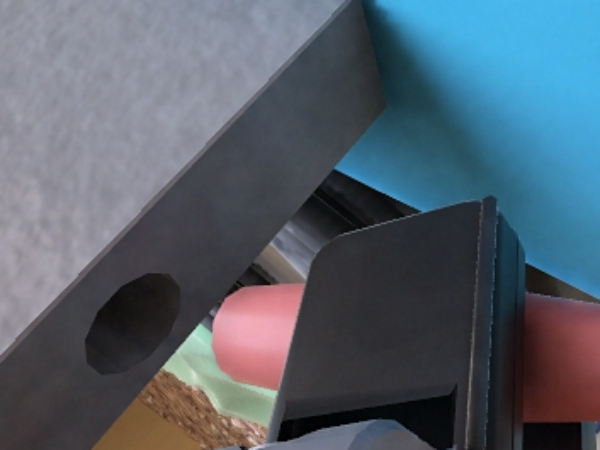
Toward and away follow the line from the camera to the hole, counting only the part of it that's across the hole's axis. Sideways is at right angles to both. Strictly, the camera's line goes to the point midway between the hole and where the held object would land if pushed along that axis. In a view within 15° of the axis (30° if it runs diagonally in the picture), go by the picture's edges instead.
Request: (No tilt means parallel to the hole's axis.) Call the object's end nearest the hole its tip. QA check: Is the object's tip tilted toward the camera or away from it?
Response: The tip is tilted 22° away from the camera.
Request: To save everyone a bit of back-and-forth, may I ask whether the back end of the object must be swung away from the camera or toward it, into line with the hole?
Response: Away
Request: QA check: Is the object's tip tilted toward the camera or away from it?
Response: The tip is tilted 22° away from the camera.
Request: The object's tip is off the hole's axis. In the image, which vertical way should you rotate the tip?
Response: Up
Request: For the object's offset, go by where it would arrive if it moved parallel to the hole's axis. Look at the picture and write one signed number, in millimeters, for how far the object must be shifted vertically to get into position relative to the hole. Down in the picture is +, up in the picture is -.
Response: +6 mm
